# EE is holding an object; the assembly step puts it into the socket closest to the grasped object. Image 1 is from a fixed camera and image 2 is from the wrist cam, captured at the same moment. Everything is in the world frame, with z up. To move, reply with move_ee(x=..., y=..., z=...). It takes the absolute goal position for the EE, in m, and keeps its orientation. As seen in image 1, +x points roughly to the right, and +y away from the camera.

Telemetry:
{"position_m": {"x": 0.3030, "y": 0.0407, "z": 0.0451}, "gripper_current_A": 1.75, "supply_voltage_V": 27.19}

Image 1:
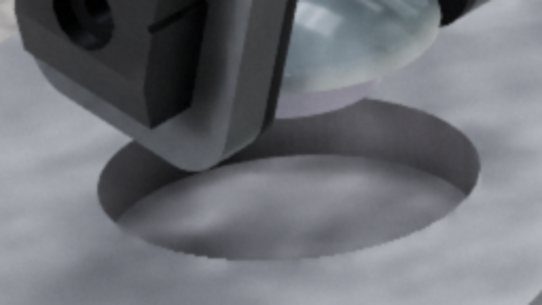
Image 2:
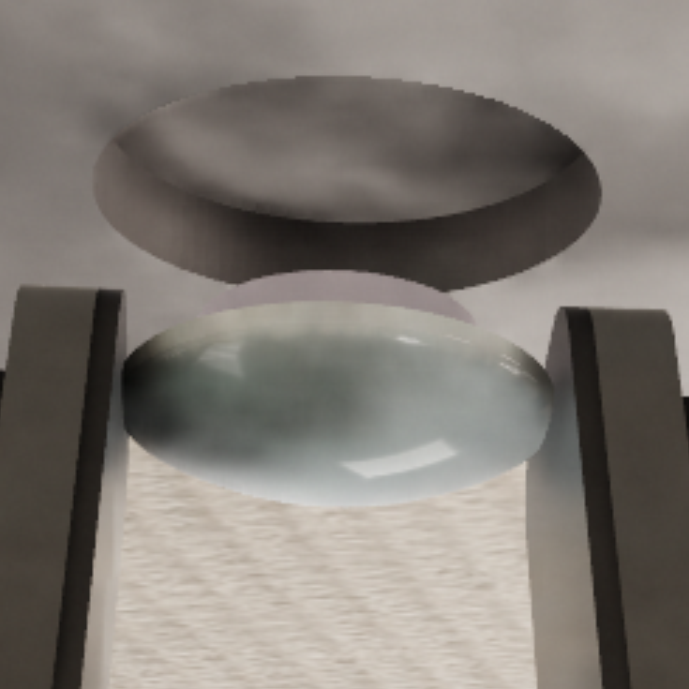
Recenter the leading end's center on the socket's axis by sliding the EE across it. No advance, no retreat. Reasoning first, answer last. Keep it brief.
Now at {"x": 0.3030, "y": 0.0407, "z": 0.0451}
Move by {"x": 0.0004, "y": -0.0007, "z": 0.0000}
x: 0.3030 + 0.0004 = 0.3034
y: 0.0407 - 0.0007 = 0.0400
z: 0.0451 + 0.0000 = 0.0451
So: move_ee(x=0.3034, y=0.0400, z=0.0451)
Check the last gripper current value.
1.75 A
